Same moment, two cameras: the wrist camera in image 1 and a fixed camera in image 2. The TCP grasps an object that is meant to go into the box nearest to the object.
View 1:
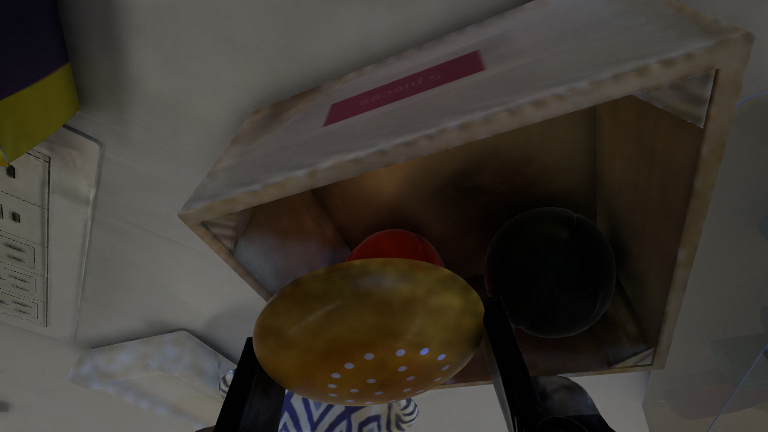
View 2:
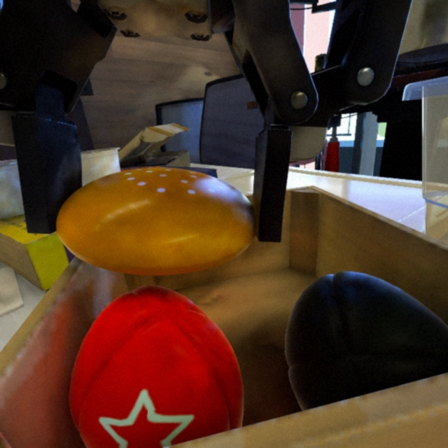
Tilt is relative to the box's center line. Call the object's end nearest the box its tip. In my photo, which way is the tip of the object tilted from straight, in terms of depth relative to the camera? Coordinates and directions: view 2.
Away from the camera

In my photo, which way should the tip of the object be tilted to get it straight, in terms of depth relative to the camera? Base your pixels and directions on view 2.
Toward the camera

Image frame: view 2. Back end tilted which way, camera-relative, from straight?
Toward the camera.

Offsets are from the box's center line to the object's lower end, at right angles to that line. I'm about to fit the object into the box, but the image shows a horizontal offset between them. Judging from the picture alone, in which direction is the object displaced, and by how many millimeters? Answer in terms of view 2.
Left, 28.9 mm.

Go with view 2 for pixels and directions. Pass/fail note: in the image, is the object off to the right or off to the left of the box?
Off to the left

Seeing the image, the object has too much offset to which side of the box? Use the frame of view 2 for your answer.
The left

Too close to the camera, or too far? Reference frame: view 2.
Too far.

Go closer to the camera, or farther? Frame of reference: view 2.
Closer.

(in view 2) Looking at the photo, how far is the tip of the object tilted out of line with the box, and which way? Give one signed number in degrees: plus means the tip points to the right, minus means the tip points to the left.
-10°

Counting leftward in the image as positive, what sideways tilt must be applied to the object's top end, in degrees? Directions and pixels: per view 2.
10°
